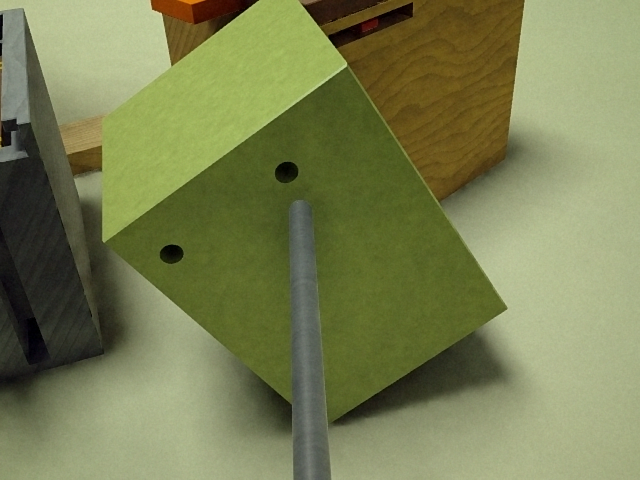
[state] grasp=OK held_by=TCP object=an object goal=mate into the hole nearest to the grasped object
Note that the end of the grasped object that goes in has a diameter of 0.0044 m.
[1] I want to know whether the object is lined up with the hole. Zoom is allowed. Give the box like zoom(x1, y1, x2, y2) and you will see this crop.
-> zoom(230, 130, 400, 300)
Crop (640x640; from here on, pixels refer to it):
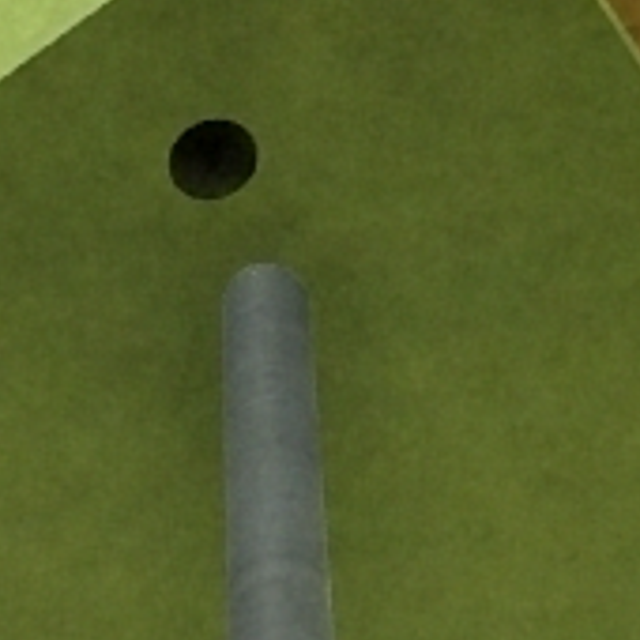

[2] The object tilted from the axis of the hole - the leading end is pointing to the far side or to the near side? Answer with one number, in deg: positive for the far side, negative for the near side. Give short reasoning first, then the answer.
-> Leading end at [265, 285]
20 mm back along its center line: [274, 504]
If it were straight, that would be at [365, 515]
The difference has a component of 40.2 px to the near side
At about 17.25 px/mm, that's 40.2 / 17.25 = 2.3 mm
Its tail end leans asin(2.3 / 20) = 7° that way, so its leading end points to the far side
Answer: 7

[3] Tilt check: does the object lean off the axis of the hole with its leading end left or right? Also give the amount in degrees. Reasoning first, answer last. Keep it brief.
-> Leading end at [265, 285]
20 mm back along its center line: [274, 504]
If it were straight, that would be at [365, 515]
The difference has a component of 78.0 px left
At about 22.29 px/mm, that's 78.0 / 22.29 = 3.5 mm
Its tail end leans asin(3.5 / 20) = 10° that way, so its leading end points right
Answer: right, 10°

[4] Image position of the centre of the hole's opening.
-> [213, 160]

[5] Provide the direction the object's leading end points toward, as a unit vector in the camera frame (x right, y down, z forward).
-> [-0.05, -0.53, 0.85]

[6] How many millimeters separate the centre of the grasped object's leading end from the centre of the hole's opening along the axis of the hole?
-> 12.6 mm

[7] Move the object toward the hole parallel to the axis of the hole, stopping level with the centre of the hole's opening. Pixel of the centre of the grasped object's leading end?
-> [213, 166]

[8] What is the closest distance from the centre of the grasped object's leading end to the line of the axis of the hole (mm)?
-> 0.4 mm
